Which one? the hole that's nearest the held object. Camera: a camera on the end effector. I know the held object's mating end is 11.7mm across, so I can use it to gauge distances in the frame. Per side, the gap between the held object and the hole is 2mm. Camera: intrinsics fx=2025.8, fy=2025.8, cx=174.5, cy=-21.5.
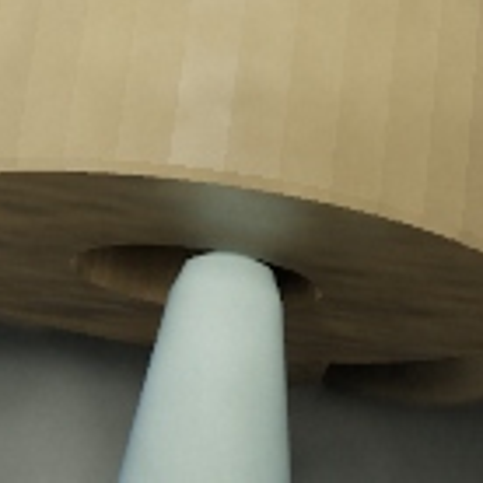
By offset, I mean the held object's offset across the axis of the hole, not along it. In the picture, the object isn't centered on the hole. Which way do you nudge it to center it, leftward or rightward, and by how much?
Leftward, 2 mm
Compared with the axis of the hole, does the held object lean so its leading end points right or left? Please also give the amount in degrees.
0.6 degrees left
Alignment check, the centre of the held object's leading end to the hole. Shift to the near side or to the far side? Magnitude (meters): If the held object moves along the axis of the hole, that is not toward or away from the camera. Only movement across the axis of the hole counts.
0.008 m to the far side
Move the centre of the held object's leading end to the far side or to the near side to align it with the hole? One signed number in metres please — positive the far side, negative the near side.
0.008
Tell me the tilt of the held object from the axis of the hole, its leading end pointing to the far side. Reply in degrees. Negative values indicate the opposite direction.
0.5
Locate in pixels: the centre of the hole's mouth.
(195, 280)
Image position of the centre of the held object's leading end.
(230, 257)
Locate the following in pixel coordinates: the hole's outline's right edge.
(320, 296)
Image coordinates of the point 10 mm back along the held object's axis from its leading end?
(211, 427)
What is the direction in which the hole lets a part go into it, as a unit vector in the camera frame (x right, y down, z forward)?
[0.13, -0.92, 0.37]
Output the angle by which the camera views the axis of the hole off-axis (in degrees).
76.3
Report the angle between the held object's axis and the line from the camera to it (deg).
75.1
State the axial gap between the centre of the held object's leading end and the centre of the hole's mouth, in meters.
0.000
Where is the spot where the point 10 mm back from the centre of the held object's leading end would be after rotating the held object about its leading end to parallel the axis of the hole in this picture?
(209, 427)
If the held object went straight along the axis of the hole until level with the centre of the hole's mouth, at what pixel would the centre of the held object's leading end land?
(230, 252)
